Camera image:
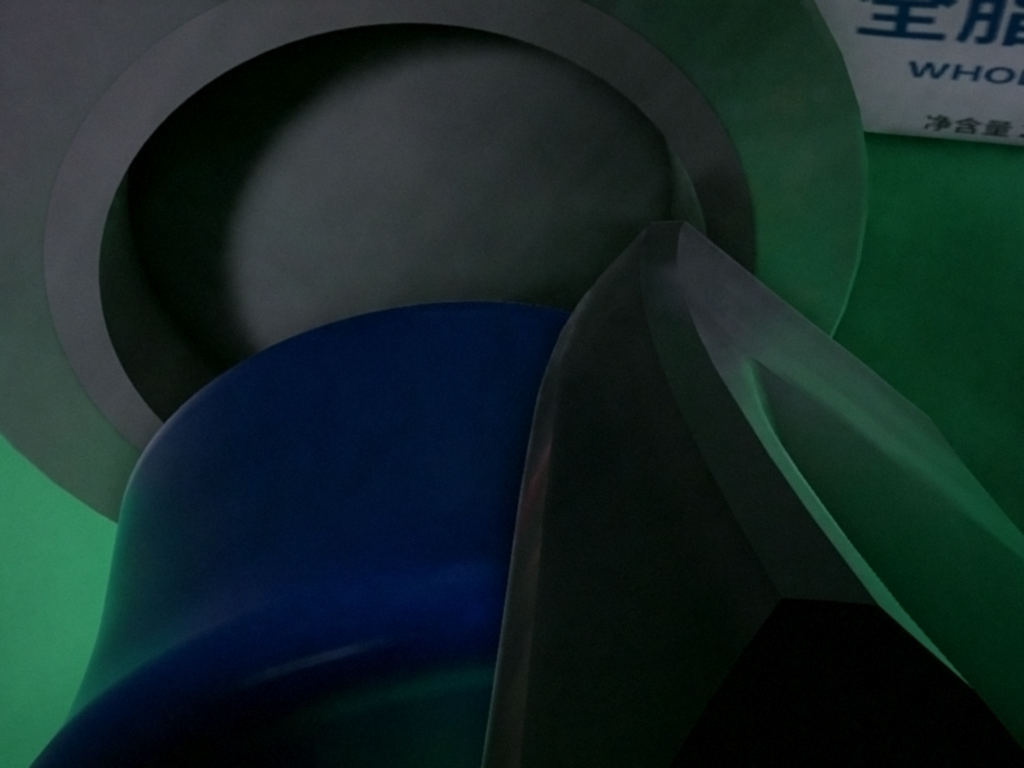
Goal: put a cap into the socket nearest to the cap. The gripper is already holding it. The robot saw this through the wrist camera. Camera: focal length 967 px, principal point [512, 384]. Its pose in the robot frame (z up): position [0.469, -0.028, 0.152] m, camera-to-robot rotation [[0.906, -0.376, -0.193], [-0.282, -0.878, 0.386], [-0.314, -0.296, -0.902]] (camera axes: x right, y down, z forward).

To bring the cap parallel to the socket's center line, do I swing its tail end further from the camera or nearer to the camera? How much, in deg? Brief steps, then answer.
If it were straight, the cap would be seen about 51° from end-on
It's seen about 52° from end-on
Its tail end leans 52 - 51 = 1° further from the camera, so its leading end points nearer to the camera
Answer: 1 deg nearer
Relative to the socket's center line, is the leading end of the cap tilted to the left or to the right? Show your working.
Leading end at [444, 537]
10 mm back along its center line: [461, 662]
If it were straight, that would be at [455, 662]
The difference has a component of 6.6 px to the right
At about 15.92 px/mm, that's 6.6 / 15.92 = 0.4 mm
Its tail end leans asin(0.4 / 10) = 2° that way, so its leading end points to the left
Answer: Left
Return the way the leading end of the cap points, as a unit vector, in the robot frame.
[-0.03, 0.91, -0.40]
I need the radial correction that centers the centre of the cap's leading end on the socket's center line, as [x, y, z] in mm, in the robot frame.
[2.8, 3.4, 7.2]
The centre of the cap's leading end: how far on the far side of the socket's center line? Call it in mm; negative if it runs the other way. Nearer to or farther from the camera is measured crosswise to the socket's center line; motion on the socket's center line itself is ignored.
8.4
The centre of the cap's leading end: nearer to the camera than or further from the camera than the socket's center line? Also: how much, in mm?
8.4 mm further
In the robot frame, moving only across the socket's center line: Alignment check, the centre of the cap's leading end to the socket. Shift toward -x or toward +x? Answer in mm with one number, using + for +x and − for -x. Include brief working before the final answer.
Move to the right ≈ -0.7 mm, along [0.91, -0.17, -0.37]
Move further from the camera ≈ -8.4 mm, along [-0.41, -0.39, -0.83]
x: -0.7 × 0.91 + -8.4 × -0.41 = 2.8 mm
Answer: 2.8
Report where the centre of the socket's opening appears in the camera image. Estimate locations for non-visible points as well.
[416, 318]
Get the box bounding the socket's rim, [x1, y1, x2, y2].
[100, 23, 709, 513]
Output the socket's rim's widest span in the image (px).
609
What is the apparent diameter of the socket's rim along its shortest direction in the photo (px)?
488
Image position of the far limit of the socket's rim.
[433, 511]
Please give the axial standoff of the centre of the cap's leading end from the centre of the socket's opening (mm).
14.6
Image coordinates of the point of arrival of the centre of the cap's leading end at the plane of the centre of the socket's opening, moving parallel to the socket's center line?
[432, 398]
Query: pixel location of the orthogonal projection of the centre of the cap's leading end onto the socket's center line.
[427, 456]
